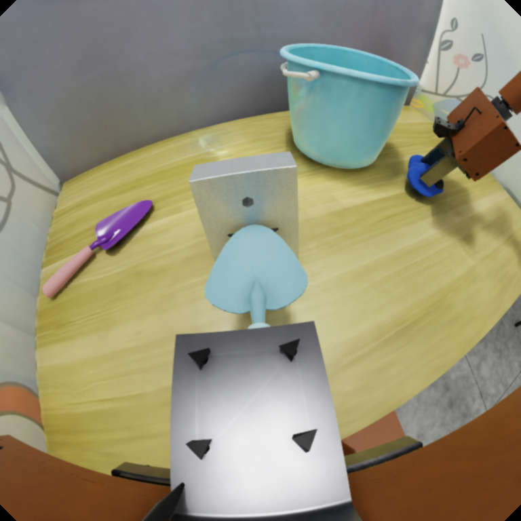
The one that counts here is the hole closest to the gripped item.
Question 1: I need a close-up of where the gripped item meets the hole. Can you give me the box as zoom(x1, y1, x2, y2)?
zoom(160, 160, 340, 340)
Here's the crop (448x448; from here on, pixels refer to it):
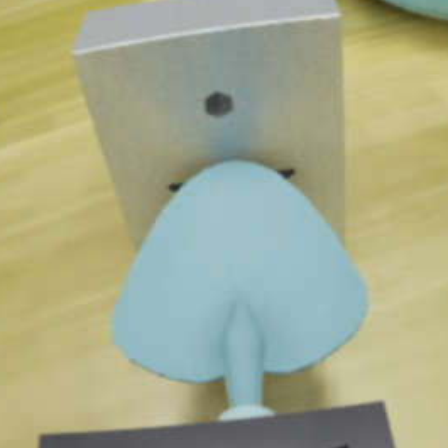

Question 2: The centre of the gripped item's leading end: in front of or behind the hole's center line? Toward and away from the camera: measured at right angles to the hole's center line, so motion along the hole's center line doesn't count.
In front

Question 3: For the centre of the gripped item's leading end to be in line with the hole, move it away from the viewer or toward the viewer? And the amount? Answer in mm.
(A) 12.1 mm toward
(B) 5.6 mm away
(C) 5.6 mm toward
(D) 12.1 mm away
D

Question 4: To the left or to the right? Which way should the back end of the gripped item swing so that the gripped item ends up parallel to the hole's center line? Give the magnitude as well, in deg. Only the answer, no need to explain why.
Left, 1°

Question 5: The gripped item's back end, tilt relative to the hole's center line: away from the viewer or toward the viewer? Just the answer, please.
Away
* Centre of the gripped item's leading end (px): (229, 162)
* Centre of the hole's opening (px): (232, 187)
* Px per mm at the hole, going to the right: 2.7
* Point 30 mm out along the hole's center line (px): (236, 244)
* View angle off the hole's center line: 40°
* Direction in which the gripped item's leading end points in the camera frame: [-0.07, -0.73, 0.68]

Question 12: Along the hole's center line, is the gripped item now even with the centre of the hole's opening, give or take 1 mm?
Yes
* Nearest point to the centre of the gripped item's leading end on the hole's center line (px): (232, 188)
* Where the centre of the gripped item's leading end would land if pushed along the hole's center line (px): (229, 162)
